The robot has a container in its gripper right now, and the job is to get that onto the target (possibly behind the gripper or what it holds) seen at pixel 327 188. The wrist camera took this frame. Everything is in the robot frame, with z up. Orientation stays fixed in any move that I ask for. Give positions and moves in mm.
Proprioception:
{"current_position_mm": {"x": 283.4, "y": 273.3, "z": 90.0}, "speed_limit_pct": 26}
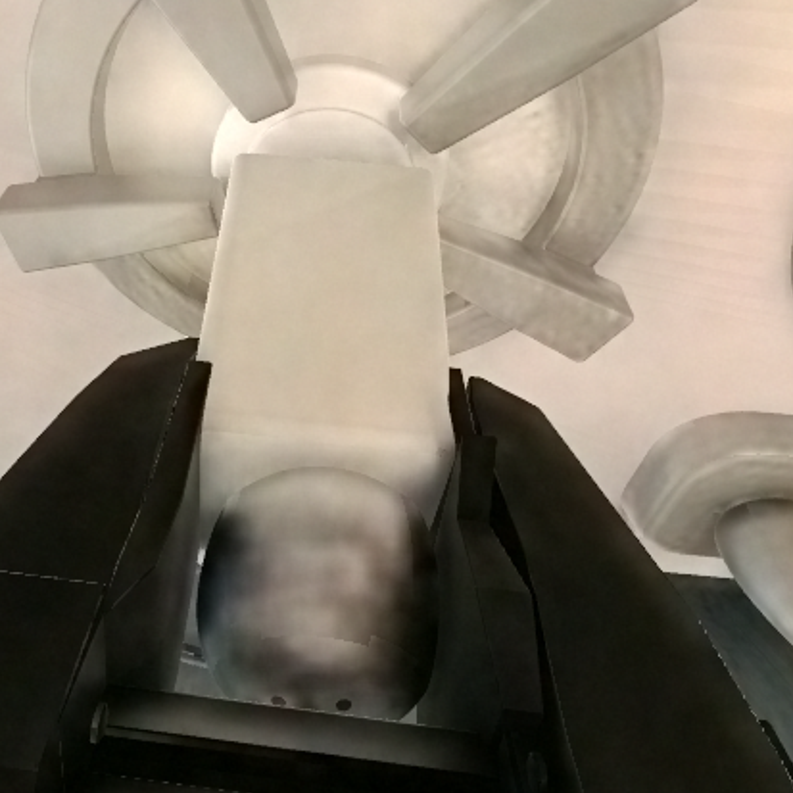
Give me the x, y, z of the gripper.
{"x": 283.4, "y": 273.3, "z": 90.0}
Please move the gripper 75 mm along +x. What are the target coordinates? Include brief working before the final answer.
Now at {"x": 283.4, "y": 273.3, "z": 90.0}
Move by {"x": 75.0, "y": 0.0, "z": 0.0}
x: 283.4 + 75.0 = 358.4
y: 273.3 + 0.0 = 273.3
z: 90.0 + 0.0 = 90.0
Final answer: {"x": 358.4, "y": 273.3, "z": 90.0}
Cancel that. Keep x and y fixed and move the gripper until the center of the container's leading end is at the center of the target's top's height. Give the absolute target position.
{"x": 283.4, "y": 273.3, "z": 71.8}
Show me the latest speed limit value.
26%
